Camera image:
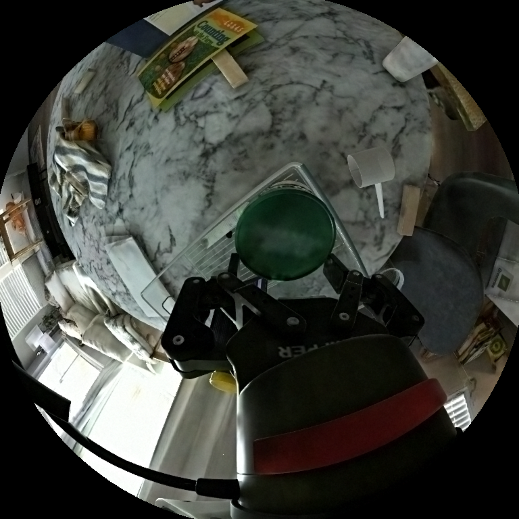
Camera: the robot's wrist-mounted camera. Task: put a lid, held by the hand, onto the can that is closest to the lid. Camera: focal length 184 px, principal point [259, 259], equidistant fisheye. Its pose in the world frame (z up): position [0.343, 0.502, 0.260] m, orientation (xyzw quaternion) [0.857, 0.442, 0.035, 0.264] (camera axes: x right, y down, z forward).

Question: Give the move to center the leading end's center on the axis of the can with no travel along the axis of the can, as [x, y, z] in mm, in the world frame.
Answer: [1.1, -1.3, 0.0]
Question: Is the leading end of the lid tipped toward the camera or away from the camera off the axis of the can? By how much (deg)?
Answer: Toward, 5.0 degrees
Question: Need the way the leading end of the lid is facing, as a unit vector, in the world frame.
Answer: [-0.21, -0.11, -0.97]
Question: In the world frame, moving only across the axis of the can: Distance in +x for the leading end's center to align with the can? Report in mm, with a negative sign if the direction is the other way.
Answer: 1.1
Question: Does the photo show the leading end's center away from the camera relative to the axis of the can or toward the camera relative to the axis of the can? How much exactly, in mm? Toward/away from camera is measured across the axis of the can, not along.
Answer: Toward, 1.7 mm
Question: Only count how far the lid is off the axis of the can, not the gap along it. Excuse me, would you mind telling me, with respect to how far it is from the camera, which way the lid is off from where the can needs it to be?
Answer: Too near the camera
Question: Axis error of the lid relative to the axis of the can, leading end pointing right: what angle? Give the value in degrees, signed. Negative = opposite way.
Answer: -12.7
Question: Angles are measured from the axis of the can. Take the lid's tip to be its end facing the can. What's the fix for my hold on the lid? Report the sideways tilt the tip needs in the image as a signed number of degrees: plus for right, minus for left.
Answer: 12.7°
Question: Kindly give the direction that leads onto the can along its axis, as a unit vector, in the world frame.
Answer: [0.00, 0.00, -1.00]
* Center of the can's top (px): [287, 223]
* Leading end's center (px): [286, 238]
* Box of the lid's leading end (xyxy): [234, 187, 333, 277]
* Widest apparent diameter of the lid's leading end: 100 px
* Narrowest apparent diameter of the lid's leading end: 89 px
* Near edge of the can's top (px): [291, 183]
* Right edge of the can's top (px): [327, 228]
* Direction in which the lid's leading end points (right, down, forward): [-0.04, -0.57, 0.82]
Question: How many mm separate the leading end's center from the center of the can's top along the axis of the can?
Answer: Hard to tell from this far: roughly 33 to 54 mm. A closer look would settle it.
